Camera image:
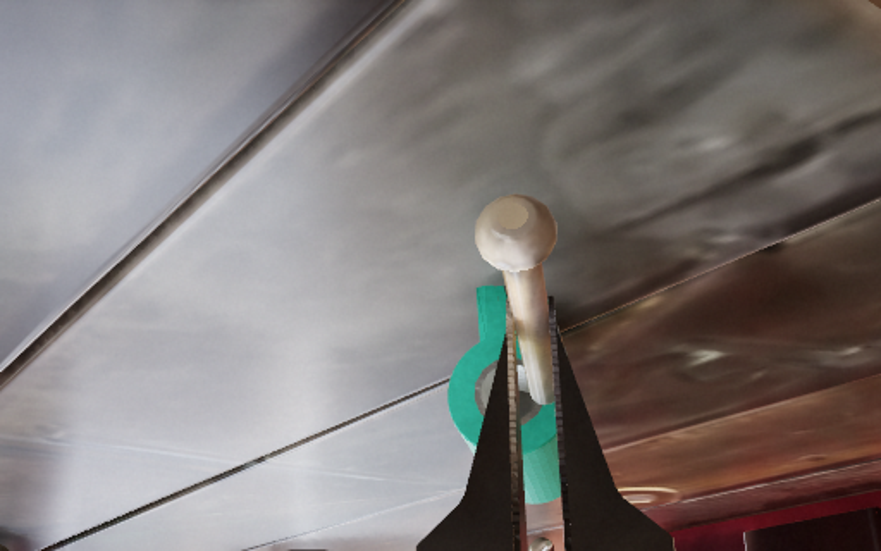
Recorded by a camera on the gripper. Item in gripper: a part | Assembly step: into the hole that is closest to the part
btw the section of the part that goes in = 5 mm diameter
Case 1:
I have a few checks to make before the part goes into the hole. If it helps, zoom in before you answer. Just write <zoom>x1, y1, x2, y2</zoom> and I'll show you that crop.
<zoom>410, 280, 640, 510</zoom>
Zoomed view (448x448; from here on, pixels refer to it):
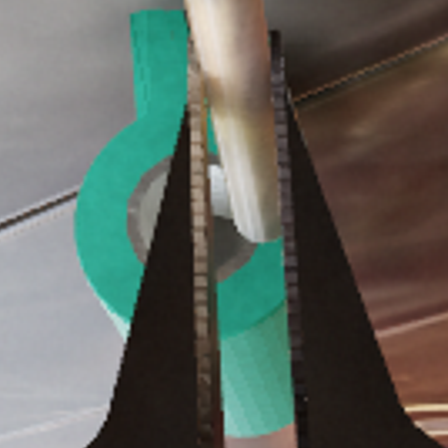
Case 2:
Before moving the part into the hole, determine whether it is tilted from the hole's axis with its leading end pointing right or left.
Left
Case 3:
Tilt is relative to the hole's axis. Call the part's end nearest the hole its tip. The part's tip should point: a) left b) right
b
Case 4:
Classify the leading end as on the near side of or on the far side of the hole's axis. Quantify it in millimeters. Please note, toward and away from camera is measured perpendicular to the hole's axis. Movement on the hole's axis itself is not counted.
3.2 mm to the near side
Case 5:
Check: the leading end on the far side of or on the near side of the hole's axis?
Near side
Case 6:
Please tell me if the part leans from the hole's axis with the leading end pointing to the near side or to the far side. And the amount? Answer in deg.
2.8 deg to the near side
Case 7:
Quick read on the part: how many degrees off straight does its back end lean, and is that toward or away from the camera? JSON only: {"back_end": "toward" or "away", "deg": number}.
{"back_end": "away", "deg": 2.8}
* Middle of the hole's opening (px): (194, 217)
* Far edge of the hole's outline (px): (177, 165)
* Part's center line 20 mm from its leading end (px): (245, 117)
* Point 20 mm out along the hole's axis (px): (162, 137)
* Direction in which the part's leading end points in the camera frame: [0.16, 0.47, 0.87]
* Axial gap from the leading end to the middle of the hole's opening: 3.8 mm
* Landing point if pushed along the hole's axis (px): (267, 230)
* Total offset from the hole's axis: 6.4 mm
